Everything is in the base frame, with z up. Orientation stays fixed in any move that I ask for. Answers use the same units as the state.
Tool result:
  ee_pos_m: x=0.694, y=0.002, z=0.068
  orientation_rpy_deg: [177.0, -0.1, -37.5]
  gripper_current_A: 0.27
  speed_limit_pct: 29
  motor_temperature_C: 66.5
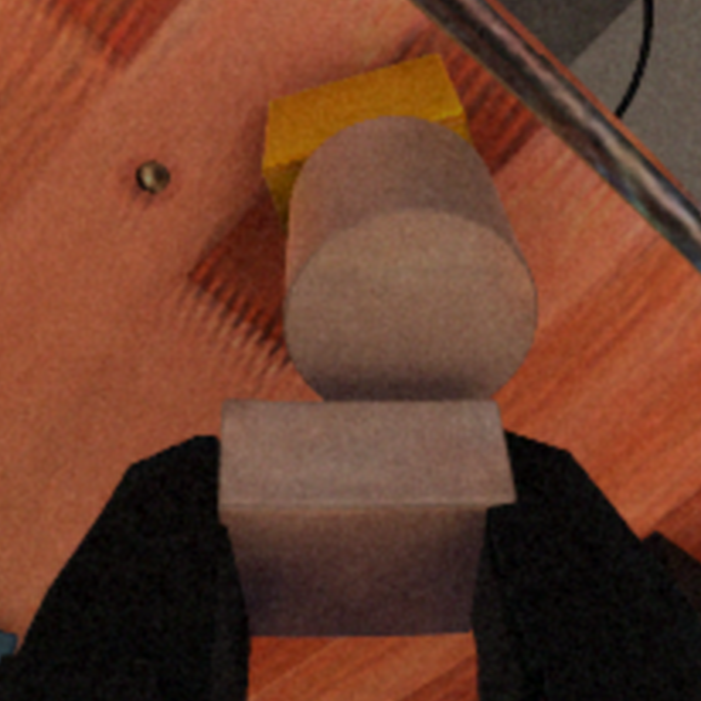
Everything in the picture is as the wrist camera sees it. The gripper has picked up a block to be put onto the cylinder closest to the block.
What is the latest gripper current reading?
0.27 A
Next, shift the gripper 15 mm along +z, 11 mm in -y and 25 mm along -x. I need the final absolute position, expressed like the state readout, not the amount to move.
x=0.669, y=-0.009, z=0.083
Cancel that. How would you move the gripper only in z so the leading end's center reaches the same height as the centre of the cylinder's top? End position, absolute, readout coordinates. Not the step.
x=0.694, y=0.002, z=0.064
